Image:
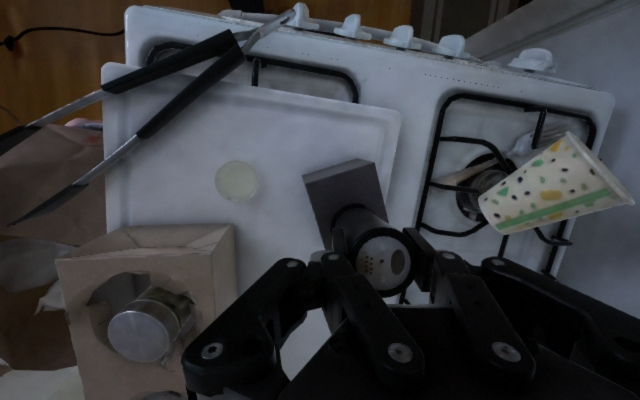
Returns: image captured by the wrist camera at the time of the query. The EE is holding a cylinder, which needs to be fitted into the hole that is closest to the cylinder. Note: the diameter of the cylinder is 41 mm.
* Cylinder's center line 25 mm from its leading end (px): (361, 237)
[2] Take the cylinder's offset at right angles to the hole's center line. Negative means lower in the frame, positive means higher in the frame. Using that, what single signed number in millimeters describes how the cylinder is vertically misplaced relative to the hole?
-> -2 mm
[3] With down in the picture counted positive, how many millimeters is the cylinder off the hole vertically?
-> 2 mm
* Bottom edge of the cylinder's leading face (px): (357, 254)
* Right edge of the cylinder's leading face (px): (380, 230)
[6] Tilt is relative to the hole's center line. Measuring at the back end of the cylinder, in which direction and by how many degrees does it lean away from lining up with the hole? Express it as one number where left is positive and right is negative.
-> +7°
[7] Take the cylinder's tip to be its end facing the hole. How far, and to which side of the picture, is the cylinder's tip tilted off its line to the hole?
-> 7° to the right
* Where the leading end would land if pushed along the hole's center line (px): (356, 229)
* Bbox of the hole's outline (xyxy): [330, 203, 378, 250]
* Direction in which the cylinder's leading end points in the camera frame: [0.01, -0.07, 1.00]
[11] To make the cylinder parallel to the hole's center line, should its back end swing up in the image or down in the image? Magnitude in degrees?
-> Down, 9 degrees
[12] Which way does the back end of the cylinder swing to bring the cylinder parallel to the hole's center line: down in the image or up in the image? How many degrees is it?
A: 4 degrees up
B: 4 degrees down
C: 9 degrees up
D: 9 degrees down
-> D
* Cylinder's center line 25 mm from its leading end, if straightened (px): (365, 241)
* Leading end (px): (357, 231)
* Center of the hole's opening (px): (354, 227)
